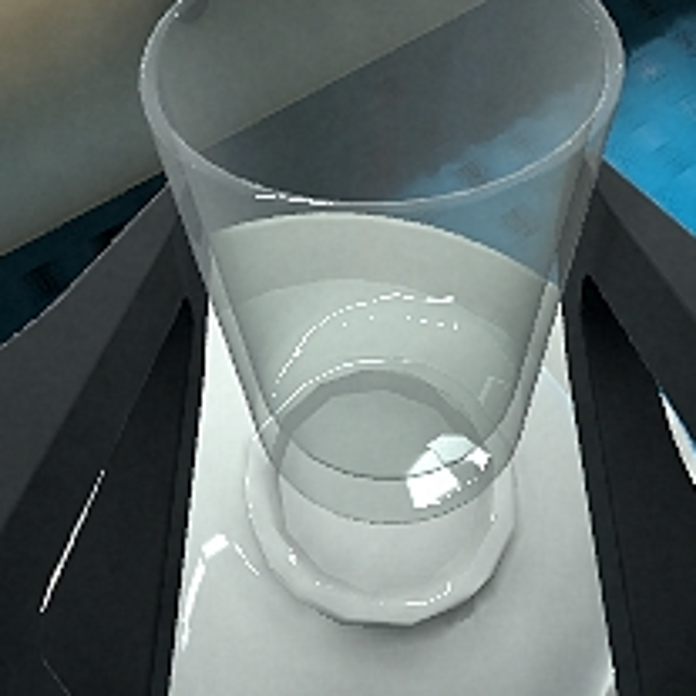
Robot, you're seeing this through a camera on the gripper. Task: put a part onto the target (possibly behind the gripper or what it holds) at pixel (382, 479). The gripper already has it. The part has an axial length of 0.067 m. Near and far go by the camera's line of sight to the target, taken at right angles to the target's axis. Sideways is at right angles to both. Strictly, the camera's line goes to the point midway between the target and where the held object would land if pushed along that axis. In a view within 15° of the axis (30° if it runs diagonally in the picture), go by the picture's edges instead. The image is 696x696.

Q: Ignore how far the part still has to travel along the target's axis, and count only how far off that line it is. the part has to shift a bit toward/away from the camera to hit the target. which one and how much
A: toward, 5.3 mm
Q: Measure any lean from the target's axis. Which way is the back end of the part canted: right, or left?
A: It's canted left.
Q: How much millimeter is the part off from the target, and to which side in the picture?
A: 3.7 mm to the left
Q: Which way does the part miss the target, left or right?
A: left
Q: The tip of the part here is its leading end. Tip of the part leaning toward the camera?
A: Yes
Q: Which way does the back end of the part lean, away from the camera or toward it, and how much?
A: Away from the camera, 8 degrees.
